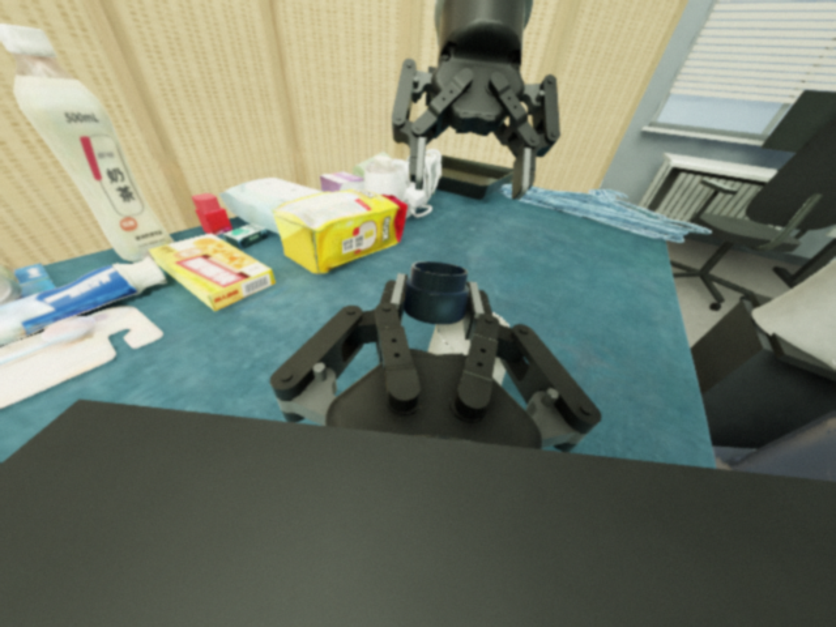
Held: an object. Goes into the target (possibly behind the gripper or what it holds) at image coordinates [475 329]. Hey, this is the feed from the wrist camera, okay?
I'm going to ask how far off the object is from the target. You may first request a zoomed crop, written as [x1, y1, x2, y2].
[230, 160, 530, 460]
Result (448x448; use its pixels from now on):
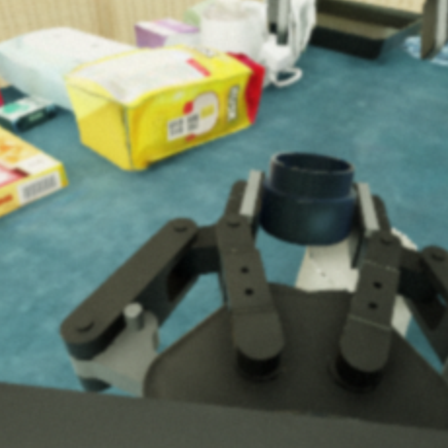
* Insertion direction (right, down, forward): [-0.09, 0.77, 0.64]
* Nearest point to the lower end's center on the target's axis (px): (369, 239)
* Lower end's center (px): (303, 228)
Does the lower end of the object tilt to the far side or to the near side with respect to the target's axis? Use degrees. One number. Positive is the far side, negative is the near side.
-17
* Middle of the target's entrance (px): (365, 253)
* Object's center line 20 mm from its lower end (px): (309, 186)
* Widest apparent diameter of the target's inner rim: 114 px
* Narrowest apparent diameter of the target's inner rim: 73 px
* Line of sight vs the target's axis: 50 deg
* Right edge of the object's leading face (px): (348, 236)
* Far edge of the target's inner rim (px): (369, 220)
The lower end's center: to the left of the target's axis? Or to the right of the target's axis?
Left
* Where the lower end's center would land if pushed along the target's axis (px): (301, 242)
